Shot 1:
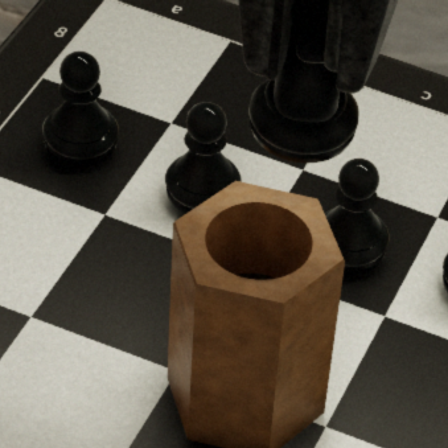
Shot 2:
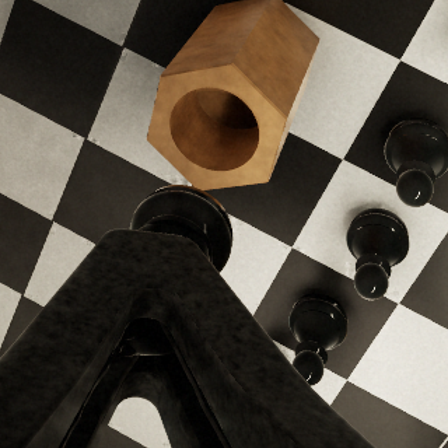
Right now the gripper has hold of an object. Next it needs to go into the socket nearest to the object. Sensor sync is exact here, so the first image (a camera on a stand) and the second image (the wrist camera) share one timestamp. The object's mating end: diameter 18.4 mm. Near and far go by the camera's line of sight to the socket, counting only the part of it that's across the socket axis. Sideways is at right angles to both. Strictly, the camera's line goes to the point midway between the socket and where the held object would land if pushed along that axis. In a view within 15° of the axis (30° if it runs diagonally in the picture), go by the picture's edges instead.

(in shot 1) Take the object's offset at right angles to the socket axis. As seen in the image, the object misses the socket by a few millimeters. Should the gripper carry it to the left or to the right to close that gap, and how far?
To the left, 5.6 mm
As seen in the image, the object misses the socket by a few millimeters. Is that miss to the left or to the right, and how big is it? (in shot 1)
To the right, 5.6 mm
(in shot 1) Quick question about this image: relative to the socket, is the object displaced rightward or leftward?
It's displaced rightward.
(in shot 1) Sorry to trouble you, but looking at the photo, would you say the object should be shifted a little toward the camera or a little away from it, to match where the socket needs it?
toward
